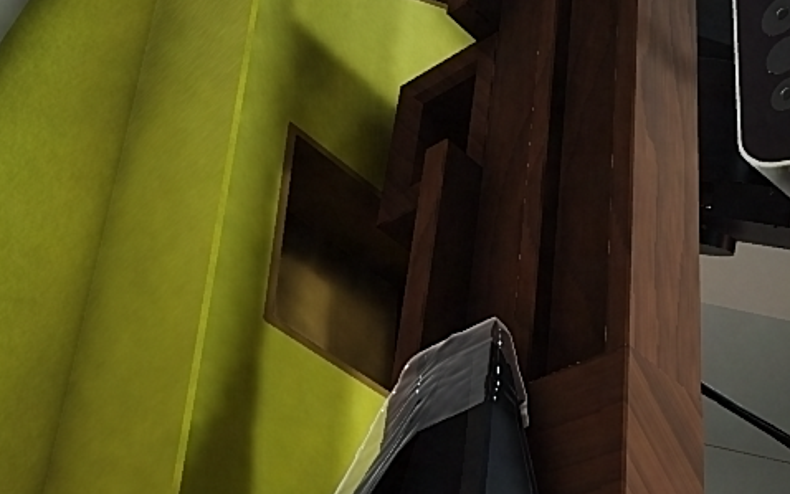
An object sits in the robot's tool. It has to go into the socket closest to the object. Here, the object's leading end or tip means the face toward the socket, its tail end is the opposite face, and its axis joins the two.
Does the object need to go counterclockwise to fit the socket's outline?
Yes

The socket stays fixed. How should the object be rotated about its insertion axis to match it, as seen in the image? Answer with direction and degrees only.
counterclockwise 2 degrees

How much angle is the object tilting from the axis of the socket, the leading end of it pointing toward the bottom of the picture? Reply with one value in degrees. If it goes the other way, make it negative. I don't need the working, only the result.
-1

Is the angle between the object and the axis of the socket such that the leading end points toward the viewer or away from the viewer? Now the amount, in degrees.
5 deg away

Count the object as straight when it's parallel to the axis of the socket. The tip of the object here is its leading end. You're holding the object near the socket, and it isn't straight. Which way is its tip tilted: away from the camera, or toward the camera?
away

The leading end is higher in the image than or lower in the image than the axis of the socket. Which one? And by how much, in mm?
3.7 mm higher

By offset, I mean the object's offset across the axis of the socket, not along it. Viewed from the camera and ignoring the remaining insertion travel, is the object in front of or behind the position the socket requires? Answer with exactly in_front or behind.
behind

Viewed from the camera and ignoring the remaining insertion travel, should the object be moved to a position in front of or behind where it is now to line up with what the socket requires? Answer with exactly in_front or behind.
in_front
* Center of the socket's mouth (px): [376, 284]
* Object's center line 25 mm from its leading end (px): [591, 145]
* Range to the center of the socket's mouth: 19.3 cm
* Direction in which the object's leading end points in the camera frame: [-0.76, 0.36, 0.55]
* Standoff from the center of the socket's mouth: 3.4 mm
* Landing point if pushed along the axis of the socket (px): [443, 220]
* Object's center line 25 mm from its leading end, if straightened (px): [596, 141]
